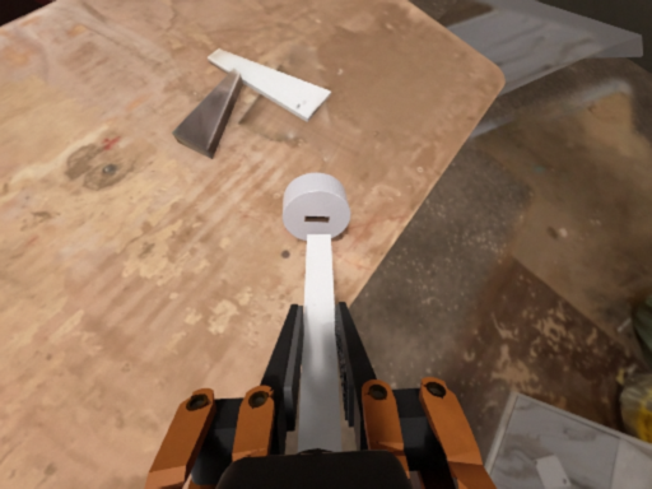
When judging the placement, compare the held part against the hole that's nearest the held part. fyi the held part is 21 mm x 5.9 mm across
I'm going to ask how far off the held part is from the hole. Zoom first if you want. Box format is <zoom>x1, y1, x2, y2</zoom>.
<zoom>260, 190, 390, 320</zoom>
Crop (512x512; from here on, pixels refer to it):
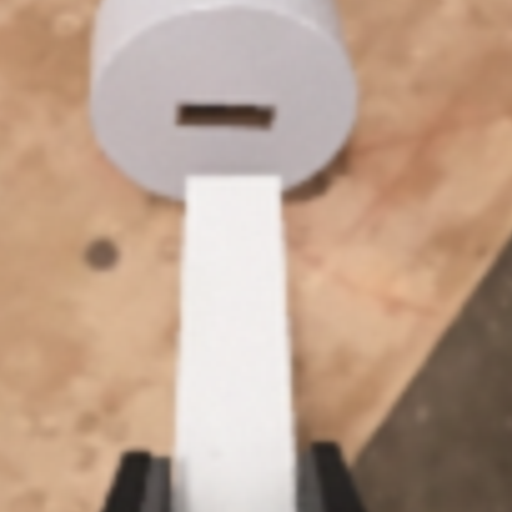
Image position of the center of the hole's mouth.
[225, 116]
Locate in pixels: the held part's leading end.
[233, 185]
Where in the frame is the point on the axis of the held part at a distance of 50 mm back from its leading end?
[234, 375]
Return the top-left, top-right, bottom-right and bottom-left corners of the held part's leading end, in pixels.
[186, 177], [279, 175], [279, 193], [188, 194]
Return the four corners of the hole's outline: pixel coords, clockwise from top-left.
[182, 104], [271, 107], [267, 127], [180, 124]
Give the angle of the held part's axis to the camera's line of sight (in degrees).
47°
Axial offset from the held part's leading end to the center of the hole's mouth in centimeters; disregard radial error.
2.4 cm
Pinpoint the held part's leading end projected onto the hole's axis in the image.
[232, 187]
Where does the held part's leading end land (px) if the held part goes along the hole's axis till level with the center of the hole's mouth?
[226, 114]
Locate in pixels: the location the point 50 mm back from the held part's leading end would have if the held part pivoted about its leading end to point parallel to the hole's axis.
[251, 374]
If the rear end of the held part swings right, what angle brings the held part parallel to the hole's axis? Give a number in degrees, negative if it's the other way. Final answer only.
4
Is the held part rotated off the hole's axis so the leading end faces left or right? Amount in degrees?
Right, 4°
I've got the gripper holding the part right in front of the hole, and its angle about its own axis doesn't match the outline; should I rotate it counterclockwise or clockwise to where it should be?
Rotate it 8° clockwise.
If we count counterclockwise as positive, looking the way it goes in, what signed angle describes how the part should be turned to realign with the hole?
-8°
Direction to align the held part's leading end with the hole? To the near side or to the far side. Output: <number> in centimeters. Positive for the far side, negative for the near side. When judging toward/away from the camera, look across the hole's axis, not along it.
0.1
